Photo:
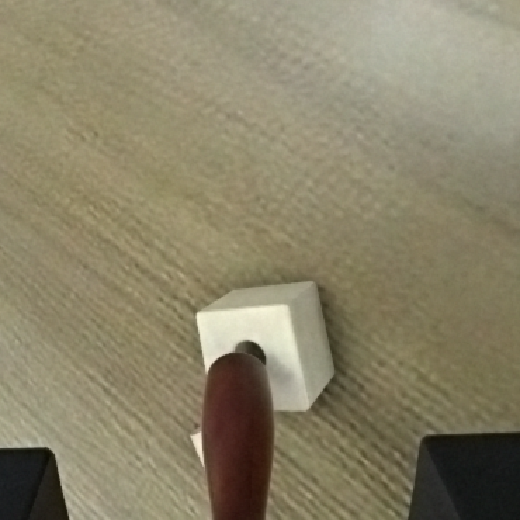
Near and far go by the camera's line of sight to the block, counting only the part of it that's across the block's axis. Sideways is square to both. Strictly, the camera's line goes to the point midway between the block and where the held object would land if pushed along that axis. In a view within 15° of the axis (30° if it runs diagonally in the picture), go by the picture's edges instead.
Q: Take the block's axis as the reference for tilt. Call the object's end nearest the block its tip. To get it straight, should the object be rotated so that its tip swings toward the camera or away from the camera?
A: Toward the camera

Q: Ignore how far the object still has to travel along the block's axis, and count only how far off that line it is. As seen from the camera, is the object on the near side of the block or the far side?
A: far

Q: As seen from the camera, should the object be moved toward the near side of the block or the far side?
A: near

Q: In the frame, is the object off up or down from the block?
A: down

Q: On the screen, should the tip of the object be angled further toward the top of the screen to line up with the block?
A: No

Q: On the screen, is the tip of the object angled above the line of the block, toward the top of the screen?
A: Yes

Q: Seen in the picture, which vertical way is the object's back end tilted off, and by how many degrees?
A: Down, 28°
